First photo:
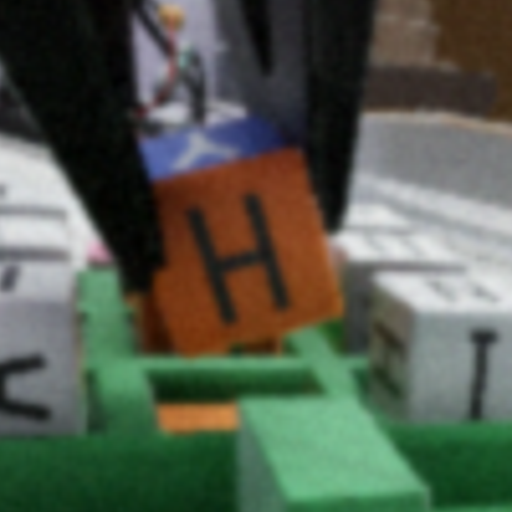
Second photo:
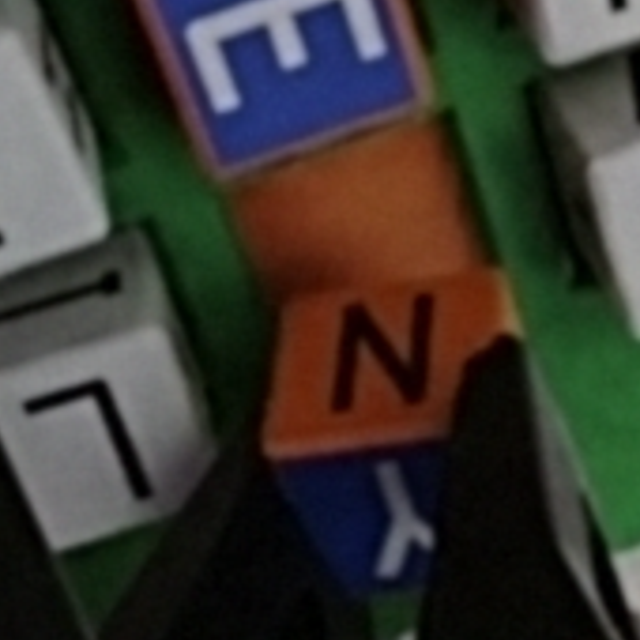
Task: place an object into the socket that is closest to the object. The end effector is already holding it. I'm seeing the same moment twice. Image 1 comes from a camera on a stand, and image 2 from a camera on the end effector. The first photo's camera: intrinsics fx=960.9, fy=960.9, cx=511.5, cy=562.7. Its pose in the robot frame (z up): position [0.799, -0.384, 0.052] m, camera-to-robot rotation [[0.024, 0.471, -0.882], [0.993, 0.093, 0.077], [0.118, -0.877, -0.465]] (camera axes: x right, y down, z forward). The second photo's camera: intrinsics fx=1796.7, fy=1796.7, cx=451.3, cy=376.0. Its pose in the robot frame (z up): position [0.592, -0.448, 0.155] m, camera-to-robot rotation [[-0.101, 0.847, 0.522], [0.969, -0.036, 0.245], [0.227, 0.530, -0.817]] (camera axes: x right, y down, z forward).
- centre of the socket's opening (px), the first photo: (241, 396)
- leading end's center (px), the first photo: (253, 311)
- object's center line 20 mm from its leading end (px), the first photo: (200, 146)
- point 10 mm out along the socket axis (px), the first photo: (240, 322)
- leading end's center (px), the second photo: (418, 358)
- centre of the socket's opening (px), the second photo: (369, 256)
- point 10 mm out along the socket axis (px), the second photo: (390, 308)
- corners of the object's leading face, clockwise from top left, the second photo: (282, 291), (503, 258), (546, 420), (341, 448)
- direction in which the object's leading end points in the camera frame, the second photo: [0.04, -0.68, 0.73]
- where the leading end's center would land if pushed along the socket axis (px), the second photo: (390, 290)
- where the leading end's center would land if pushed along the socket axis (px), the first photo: (253, 407)
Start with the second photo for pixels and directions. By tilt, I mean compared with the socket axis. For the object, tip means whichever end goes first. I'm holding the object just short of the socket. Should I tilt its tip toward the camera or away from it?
Away from the camera.
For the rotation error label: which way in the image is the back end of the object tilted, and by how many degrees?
Left, 17.6°
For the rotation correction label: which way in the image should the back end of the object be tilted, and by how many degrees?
Right, 17.6°
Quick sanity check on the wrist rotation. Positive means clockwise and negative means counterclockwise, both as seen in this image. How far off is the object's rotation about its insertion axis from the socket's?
2.1°
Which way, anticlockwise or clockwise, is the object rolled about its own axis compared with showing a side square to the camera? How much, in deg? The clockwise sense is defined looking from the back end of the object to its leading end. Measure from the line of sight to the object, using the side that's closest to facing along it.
anticlockwise, 17.0°
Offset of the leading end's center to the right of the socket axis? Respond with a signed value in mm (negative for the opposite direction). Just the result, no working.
+0.7
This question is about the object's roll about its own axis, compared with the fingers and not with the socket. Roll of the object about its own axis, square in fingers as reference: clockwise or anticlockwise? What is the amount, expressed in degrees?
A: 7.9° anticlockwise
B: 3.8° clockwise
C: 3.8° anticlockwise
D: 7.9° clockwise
D
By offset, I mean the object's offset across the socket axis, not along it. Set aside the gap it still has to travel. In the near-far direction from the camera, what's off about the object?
It's too far from the camera.
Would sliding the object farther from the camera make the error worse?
Yes
